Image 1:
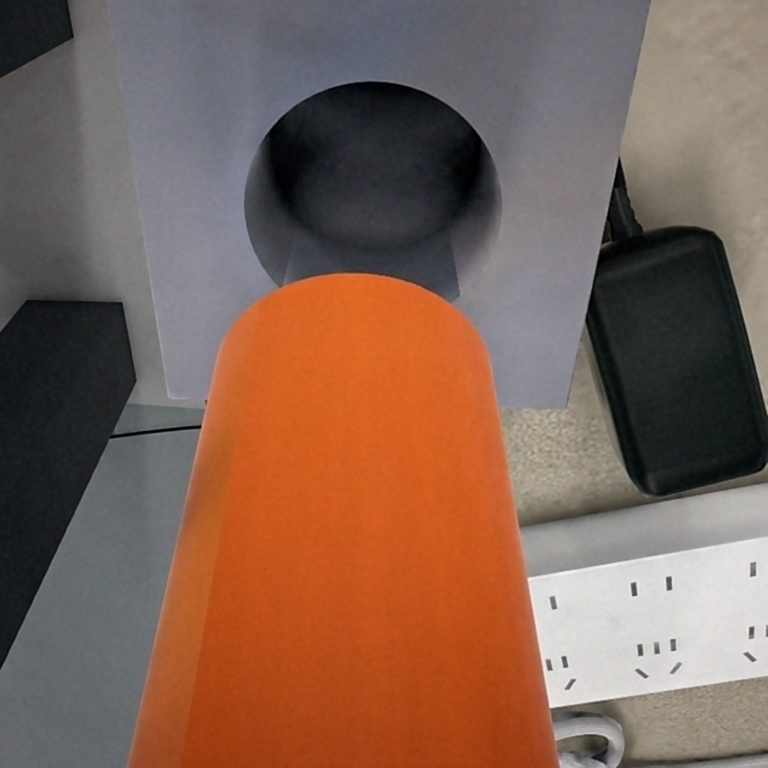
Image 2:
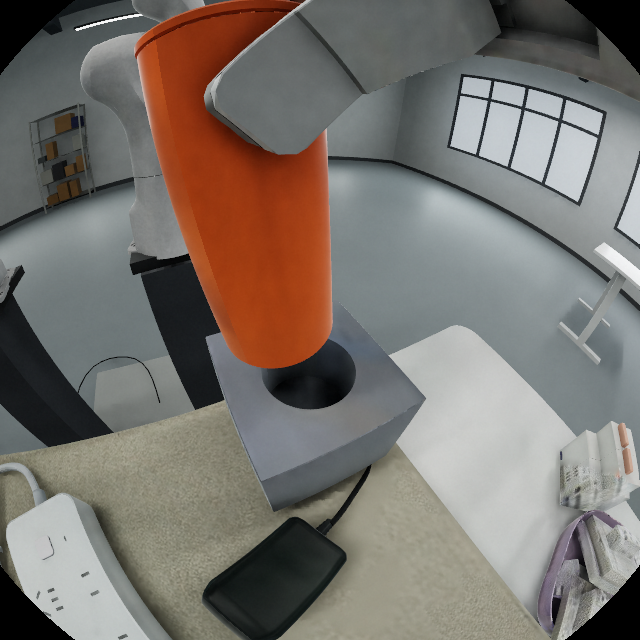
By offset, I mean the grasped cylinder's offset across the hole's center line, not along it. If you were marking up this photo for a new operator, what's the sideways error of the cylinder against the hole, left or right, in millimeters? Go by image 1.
Left, 2 mm
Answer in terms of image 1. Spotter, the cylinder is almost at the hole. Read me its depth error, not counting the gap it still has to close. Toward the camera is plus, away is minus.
-16 mm
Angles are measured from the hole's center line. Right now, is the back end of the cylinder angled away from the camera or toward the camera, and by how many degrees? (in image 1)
Away from the camera, 9 degrees
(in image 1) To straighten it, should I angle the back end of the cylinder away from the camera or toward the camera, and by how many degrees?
Toward the camera, 9 degrees
